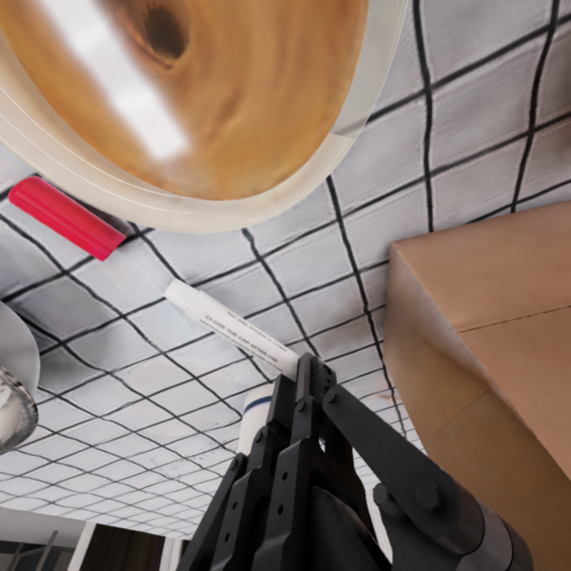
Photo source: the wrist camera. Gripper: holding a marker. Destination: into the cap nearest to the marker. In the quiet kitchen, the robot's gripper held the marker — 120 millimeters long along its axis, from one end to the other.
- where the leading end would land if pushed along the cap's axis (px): (113, 249)
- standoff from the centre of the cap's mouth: 28.9 mm
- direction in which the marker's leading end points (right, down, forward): [-0.75, -0.58, -0.31]
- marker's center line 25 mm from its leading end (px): (209, 312)
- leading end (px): (168, 286)
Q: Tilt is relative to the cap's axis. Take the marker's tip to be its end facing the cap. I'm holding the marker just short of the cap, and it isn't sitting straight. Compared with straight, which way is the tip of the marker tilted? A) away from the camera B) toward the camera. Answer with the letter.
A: A
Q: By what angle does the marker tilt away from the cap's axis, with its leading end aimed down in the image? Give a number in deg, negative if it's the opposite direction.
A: 1
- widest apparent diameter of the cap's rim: 29 px
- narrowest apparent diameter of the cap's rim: 1 px
